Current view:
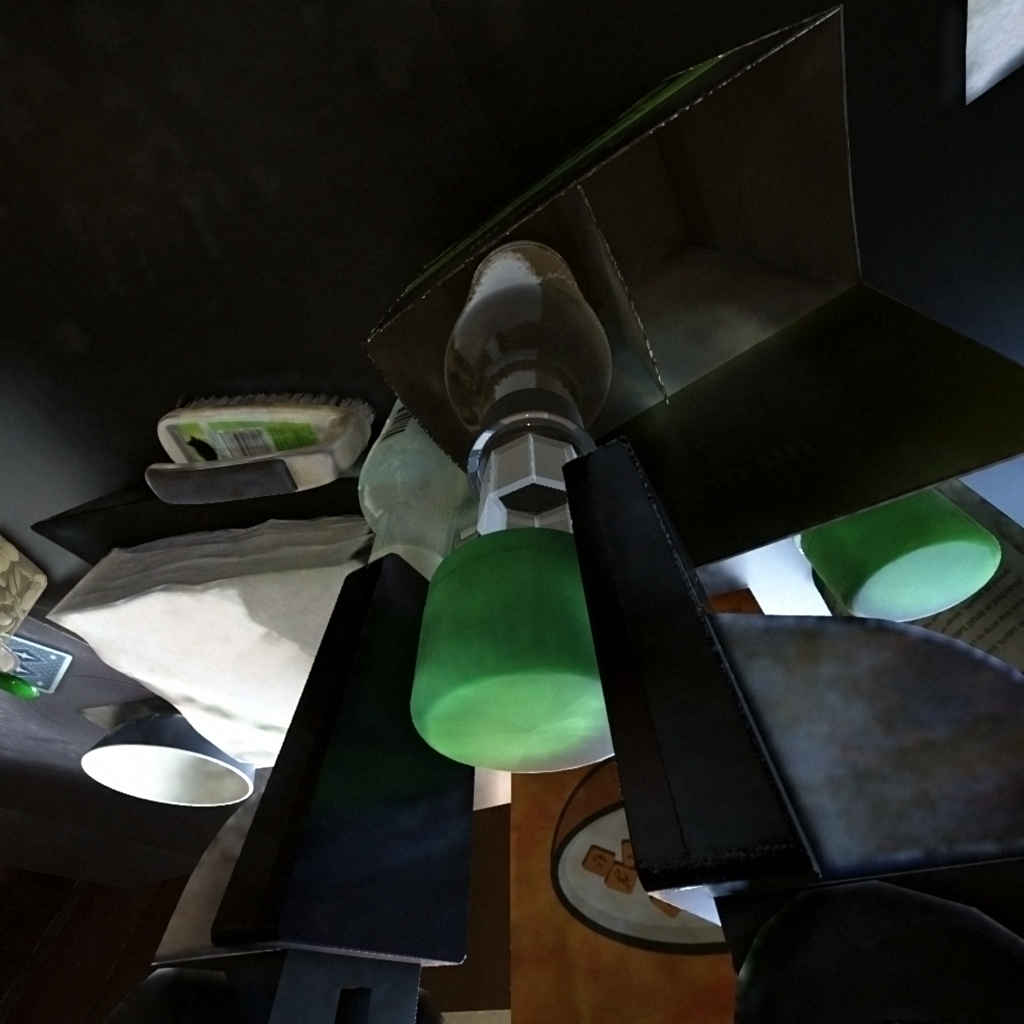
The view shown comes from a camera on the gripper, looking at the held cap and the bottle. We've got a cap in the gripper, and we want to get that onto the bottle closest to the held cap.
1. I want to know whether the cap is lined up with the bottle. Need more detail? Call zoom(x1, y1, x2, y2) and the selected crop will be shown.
zoom(300, 310, 780, 790)
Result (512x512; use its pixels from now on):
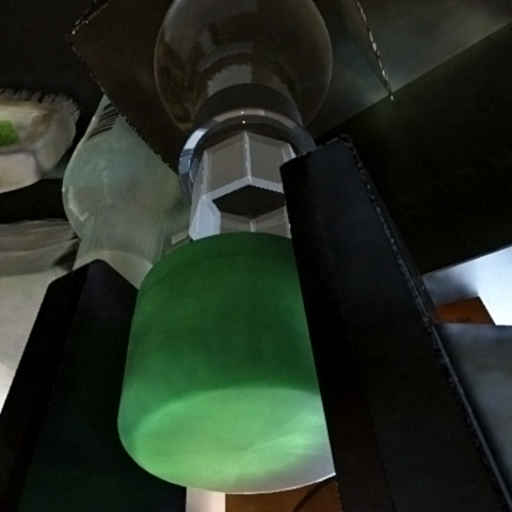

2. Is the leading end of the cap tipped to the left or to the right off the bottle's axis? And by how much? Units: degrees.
Left, 1 deg

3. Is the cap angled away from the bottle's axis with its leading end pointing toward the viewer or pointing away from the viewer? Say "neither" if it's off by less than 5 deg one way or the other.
neither

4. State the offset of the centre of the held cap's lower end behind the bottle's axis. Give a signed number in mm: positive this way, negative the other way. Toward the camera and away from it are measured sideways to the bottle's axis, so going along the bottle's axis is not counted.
-3.7
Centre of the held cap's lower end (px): [241, 308]
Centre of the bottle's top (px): [252, 229]
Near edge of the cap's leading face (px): [236, 230]
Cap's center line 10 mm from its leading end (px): [245, 381]
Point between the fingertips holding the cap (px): [228, 263]
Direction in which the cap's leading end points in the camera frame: [-0.01, -0.63, 0.77]
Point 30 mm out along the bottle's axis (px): [265, 406]
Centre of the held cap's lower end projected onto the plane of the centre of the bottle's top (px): [238, 212]
